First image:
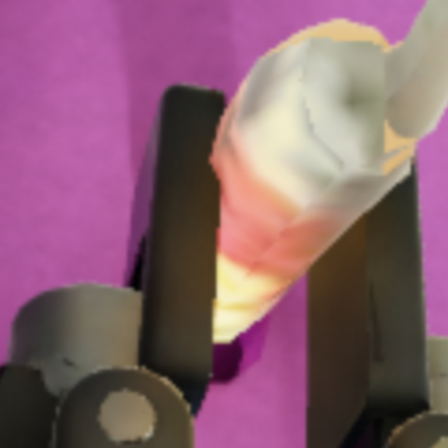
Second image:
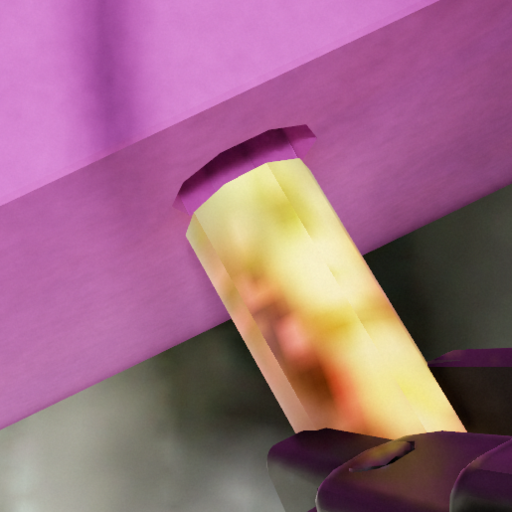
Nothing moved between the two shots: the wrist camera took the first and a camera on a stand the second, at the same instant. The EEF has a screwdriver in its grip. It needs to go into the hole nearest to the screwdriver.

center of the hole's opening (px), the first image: (202, 316)
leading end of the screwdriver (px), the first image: (207, 281)
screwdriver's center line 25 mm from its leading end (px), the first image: (241, 227)
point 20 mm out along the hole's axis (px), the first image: (233, 269)
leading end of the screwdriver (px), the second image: (247, 200)
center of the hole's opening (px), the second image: (244, 172)
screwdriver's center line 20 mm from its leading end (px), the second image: (324, 334)
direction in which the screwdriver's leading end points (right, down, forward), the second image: [-0.47, -0.86, 0.21]
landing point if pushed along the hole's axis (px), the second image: (240, 187)
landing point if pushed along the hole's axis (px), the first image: (204, 285)

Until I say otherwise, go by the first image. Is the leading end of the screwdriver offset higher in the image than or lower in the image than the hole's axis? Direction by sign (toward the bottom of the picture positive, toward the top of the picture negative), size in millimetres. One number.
-4.6

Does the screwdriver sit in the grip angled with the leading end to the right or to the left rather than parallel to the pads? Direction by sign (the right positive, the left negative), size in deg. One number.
1

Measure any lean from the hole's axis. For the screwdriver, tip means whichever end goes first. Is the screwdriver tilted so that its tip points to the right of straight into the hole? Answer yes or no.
yes

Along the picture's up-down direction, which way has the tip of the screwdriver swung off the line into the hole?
Upward

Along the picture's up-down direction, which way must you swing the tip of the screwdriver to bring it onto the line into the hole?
Downward

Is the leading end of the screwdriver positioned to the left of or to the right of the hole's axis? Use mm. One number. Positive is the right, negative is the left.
0.4

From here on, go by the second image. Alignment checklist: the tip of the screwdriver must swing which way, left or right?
right
